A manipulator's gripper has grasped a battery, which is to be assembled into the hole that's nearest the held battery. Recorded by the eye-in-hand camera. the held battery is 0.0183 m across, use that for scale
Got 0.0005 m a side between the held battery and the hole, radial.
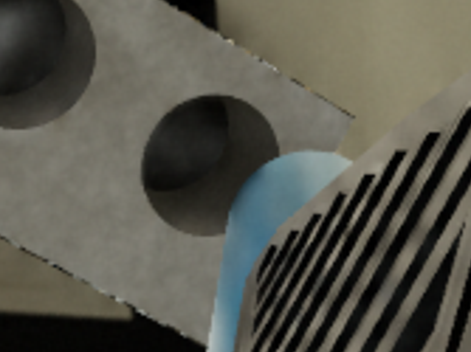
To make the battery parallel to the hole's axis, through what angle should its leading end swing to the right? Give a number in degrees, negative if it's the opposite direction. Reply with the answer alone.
-18
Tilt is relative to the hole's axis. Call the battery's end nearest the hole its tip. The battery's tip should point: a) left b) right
a
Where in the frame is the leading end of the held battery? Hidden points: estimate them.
[310, 231]
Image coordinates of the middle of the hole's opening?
[211, 165]
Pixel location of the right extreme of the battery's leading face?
[393, 231]
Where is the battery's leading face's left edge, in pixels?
[227, 230]
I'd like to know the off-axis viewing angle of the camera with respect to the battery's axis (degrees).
17 deg
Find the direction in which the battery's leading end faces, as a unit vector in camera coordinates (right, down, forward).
[-0.02, -0.05, 1.00]
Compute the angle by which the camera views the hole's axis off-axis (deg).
19 deg
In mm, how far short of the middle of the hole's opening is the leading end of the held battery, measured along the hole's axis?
35.5 mm
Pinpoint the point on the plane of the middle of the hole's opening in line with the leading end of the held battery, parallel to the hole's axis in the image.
[227, 165]
